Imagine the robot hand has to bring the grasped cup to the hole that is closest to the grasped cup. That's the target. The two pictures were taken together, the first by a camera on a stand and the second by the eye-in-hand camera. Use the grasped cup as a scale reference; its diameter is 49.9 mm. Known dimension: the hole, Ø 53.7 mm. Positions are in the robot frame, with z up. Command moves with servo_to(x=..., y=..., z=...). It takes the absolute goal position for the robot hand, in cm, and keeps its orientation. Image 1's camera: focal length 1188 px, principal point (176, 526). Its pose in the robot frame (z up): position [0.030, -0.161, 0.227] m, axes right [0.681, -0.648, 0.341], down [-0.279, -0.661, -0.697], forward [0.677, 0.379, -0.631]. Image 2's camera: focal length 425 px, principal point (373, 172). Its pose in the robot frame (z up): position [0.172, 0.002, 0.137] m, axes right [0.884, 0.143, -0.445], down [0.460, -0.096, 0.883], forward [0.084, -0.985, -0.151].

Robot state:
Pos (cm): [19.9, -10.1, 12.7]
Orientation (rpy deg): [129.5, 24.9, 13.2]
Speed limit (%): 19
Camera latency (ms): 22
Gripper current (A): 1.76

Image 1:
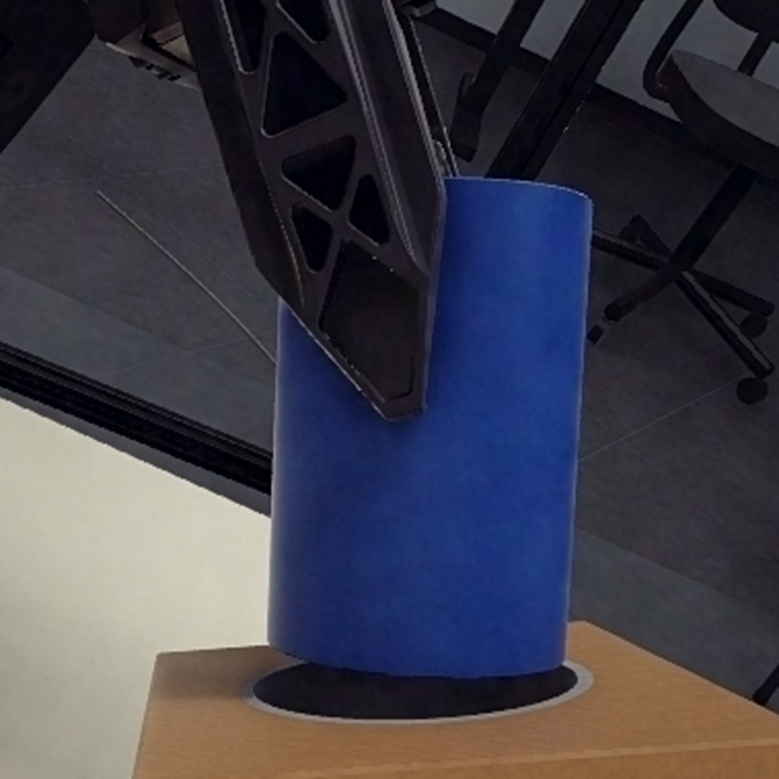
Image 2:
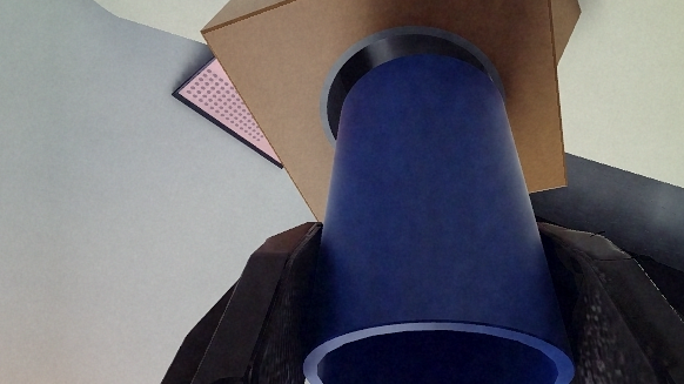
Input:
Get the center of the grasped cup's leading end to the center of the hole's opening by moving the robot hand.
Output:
servo_to(x=19.5, y=-10.5, z=12.5)
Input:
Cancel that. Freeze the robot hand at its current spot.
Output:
servo_to(x=19.9, y=-10.1, z=12.7)
